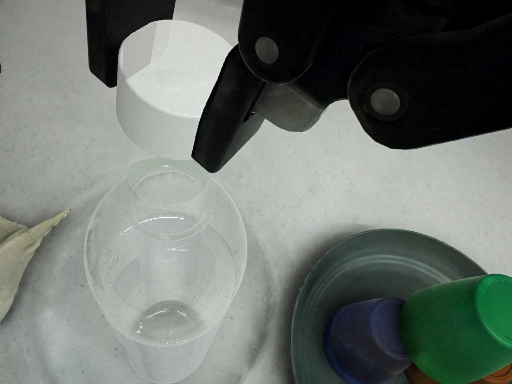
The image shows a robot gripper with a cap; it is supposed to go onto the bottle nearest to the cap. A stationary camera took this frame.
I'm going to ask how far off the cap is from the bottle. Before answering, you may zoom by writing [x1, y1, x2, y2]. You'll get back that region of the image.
[20, 30, 300, 310]
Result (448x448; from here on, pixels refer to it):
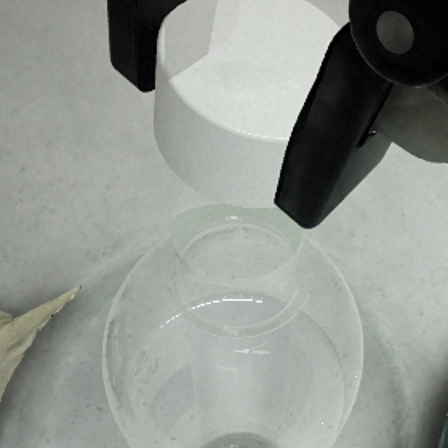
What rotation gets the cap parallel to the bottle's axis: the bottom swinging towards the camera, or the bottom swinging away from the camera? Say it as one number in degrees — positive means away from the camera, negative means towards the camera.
-3
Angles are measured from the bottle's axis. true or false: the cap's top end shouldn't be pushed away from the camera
false
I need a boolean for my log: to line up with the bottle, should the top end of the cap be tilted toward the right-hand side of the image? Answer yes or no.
no
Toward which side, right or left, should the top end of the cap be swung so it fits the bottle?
left
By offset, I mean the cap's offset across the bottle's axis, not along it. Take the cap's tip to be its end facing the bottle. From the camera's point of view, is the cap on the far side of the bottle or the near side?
The far side
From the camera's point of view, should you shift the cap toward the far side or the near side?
The near side
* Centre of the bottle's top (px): (238, 264)
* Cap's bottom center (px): (247, 131)
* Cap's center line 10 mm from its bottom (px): (257, 91)
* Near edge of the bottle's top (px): (237, 335)
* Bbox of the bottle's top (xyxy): [159, 202, 314, 334]
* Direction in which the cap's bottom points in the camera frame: [-0.31, 0.45, 0.84]
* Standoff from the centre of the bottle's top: 42.1 mm
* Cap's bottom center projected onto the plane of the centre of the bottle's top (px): (244, 258)
